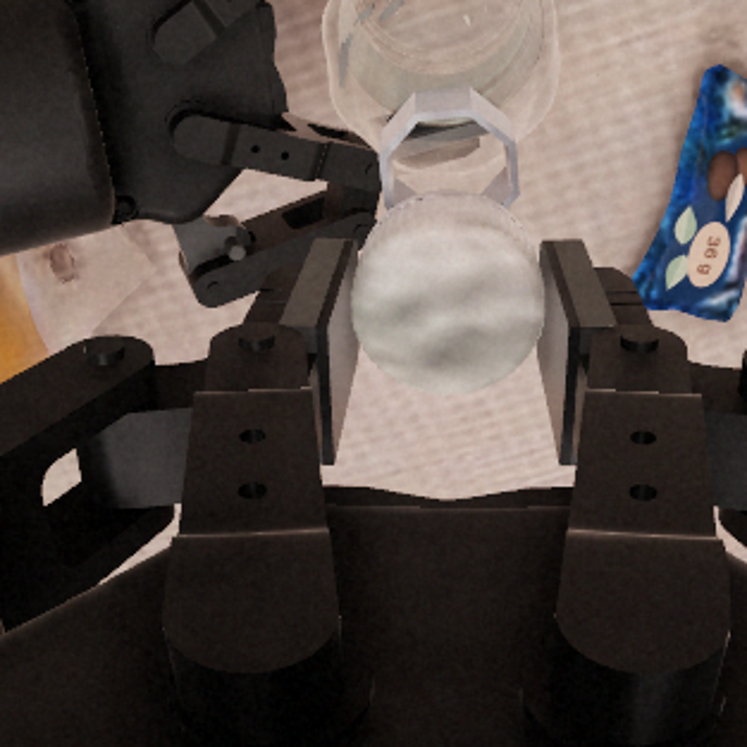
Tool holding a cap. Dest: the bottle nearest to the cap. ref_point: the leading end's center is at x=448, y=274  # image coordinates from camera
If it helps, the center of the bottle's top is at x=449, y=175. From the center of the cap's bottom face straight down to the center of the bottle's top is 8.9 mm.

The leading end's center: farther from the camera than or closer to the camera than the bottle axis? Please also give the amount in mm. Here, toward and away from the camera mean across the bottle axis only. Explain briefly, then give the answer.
Leading end at x=448, y=274, bottle at x=449, y=175
Gap along the axis ≈ 8.9 mm
Pushed straight on, it lands at x=447, y=251
Its miss has a component of 75.4 px farther from the camera
Scale that way ≈ 5.01 px/mm
Offset = 75.4 / 5.01 = 15.0 mm
Answer: 15.0 mm farther

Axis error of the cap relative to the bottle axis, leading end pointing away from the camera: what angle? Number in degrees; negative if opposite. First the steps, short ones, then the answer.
Leading end at x=448, y=274
10 mm back along its center line: x=448, y=296
If it were straight, that would be at x=449, y=302
The difference has a component of 6.3 px closer to the camera
At about 5.2 px/mm, that's 6.3 / 5.2 = 1.2 mm
Its rear end leans asin(1.2 / 10) = 7° that way, so its leading end points farther from the camera
Answer: 7

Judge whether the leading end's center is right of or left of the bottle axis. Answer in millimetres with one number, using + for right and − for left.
-0.9

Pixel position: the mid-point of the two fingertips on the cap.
x=448, y=308

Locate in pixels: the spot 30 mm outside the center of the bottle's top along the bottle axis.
x=453, y=252
